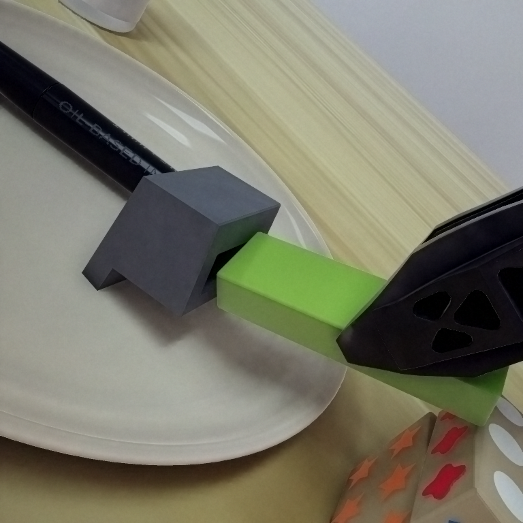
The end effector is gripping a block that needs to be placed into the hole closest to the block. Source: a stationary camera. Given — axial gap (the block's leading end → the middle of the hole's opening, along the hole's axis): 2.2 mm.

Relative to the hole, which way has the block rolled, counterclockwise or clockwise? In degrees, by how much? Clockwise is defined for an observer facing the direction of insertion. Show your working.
Across its leading end, its midline runs from [215, 291] to [257, 247]
Matched to the hole, that would run from [216, 278] to [255, 259]
So it's rolled about 22° counterclockwise
So: 22° counterclockwise

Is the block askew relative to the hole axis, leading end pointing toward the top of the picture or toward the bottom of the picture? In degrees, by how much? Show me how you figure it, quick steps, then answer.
Leading end at [237, 267]
50 mm back along its center line: [407, 338]
If it were straight, that would be at [391, 370]
The difference has a component of 35.1 px toward the top of the picture
At about 3.94 px/mm, that's 35.1 / 3.94 = 8.9 mm
Its tail end leans asin(8.9 / 50) = 10° that way, so its leading end points toward the bottom of the picture
So: 10° down

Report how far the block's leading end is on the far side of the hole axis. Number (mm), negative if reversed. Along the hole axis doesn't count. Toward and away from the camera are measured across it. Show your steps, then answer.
Leading end at [237, 267], hole at [230, 265]
Gap along the axis ≈ 2.2 mm
Pushed straight in, it lands at [231, 263]
Its miss has a component of 0.3 px to the far side
Scale that way ≈ 1.12 px/mm
Offset = 0.3 / 1.12 = 0.3 mm
So: 0.3

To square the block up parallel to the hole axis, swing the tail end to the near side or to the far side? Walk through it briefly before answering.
If it were straight, the block would be seen about 72° from end-on
It's seen about 67° from end-on
Its tail end leans 72 - 67 = 5° to the near side, so its leading end points to the far side
So: Far side

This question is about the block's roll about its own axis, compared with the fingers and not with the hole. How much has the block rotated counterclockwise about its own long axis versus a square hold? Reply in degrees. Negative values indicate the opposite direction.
22

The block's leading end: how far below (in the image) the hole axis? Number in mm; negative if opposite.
-0.5

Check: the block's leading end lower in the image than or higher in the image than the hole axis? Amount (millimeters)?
0.5 mm higher

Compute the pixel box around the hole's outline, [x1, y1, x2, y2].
[199, 237, 258, 295]

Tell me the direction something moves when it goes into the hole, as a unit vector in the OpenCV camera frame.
[-0.80, -0.53, 0.28]

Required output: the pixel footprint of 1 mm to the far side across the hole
1.1

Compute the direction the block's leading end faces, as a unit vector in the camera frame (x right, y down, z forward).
[-0.86, -0.35, 0.36]
